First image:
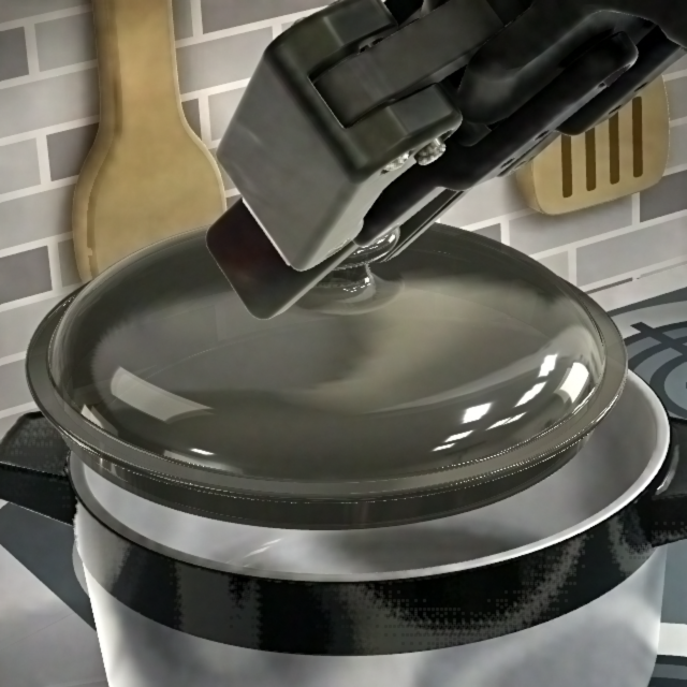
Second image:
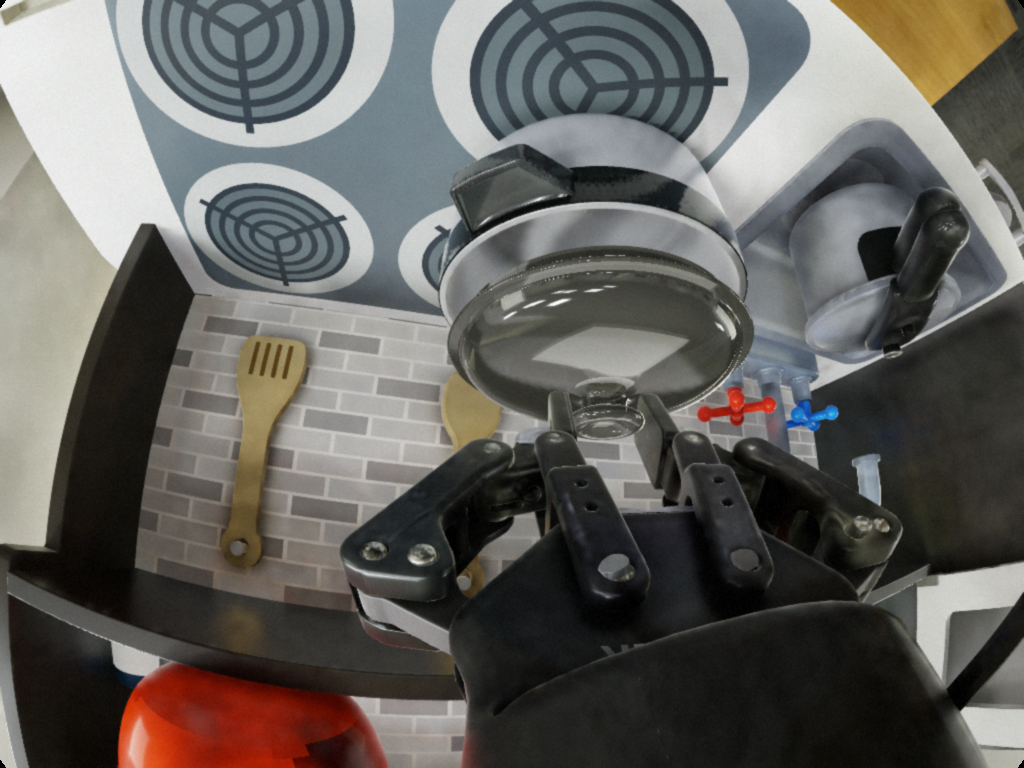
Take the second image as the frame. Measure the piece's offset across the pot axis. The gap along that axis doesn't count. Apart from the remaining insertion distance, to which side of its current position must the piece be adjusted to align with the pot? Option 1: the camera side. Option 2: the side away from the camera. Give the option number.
1

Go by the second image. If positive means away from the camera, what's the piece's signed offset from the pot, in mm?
+8.4 mm

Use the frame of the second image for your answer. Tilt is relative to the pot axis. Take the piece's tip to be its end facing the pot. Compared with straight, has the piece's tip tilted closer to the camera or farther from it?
Farther from the camera.

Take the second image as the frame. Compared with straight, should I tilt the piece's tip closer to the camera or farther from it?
Closer to the camera.

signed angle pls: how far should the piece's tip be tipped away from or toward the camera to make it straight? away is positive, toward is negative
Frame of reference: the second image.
-4°

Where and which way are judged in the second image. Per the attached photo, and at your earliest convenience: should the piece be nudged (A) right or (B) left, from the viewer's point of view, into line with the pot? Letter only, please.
B

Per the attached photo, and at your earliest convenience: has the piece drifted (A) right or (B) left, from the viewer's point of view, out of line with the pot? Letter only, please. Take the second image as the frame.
A
